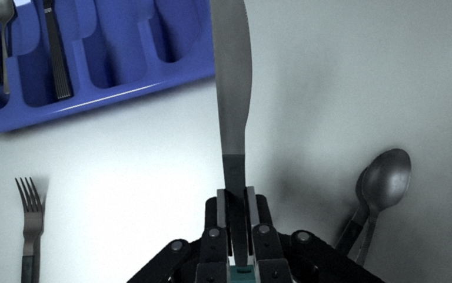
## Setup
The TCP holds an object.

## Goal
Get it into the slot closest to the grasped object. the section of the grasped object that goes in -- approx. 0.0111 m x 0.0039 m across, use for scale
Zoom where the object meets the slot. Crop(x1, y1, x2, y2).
crop(180, 183, 280, 283)
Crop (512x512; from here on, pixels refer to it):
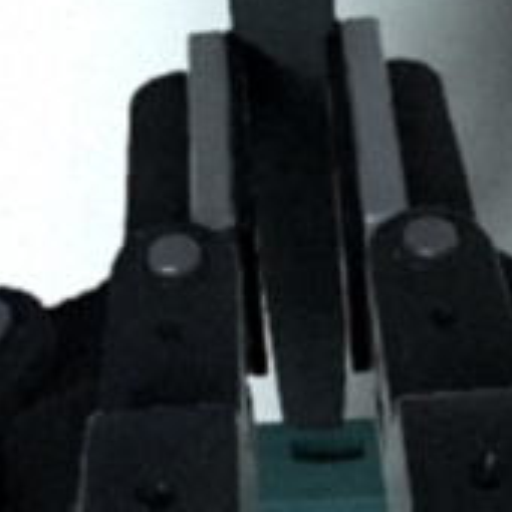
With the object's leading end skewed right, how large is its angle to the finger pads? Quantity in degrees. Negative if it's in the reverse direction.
0
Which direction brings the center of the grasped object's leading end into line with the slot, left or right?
right
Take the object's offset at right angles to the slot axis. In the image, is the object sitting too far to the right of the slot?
No
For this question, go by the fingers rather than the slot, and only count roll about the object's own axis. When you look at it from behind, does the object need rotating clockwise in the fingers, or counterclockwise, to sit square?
counterclockwise
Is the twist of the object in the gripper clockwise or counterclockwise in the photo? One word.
clockwise
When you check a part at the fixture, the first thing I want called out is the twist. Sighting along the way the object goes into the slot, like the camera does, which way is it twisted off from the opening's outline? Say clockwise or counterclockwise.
clockwise
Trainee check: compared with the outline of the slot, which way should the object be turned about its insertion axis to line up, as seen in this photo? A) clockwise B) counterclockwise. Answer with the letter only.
B
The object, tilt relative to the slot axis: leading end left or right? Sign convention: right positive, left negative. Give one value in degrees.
0
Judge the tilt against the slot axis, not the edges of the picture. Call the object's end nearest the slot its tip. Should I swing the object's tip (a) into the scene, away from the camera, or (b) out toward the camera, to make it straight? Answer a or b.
b
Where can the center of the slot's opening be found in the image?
[327, 450]
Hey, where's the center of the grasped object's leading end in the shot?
[314, 424]
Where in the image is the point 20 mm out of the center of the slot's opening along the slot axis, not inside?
[321, 357]
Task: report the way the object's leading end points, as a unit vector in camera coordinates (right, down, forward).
[0.07, 0.82, 0.57]
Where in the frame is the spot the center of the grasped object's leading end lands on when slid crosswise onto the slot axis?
[325, 426]
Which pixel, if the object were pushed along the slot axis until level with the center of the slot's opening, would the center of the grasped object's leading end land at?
[315, 448]
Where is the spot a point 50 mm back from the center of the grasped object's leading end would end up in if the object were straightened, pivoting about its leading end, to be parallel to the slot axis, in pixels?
[297, 172]
